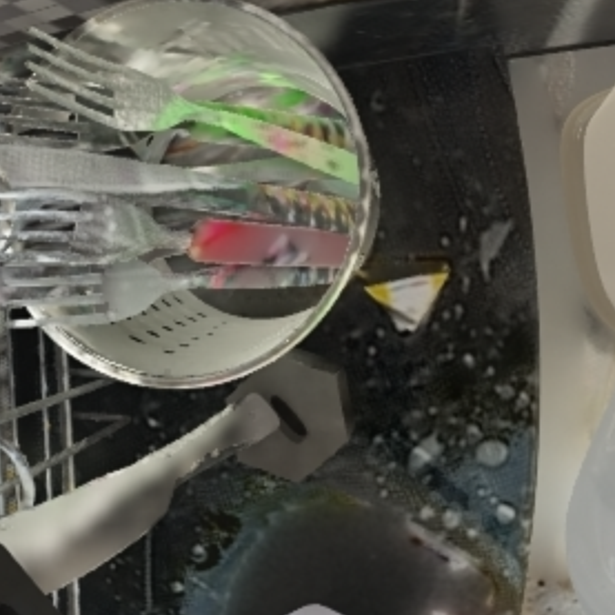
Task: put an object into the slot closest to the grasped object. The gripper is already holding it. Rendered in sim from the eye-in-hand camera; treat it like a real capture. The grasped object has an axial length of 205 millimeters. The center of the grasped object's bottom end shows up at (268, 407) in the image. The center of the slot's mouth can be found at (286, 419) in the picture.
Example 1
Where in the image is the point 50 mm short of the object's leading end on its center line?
(230, 432)
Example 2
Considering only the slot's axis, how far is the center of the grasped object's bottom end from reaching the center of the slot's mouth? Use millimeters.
Unclear at this size: roughly 0 to 27 mm. A closer look would settle it.
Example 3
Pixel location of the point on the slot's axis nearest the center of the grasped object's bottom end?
(281, 426)
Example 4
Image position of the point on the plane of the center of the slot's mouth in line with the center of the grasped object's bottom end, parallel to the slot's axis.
(273, 402)
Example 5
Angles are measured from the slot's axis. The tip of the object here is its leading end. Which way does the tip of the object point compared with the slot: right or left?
Right
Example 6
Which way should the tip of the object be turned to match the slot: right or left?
Left
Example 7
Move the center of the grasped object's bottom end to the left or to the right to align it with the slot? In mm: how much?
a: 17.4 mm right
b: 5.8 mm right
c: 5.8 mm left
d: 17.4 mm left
b
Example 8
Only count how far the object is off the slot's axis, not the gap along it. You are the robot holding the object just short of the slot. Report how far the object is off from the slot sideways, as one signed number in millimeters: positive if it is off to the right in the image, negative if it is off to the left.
-5.8 mm
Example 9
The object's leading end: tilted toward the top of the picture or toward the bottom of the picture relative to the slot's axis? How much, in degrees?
Down, 2°
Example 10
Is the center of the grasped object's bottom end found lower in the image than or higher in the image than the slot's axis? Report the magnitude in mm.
Higher, 7.2 mm
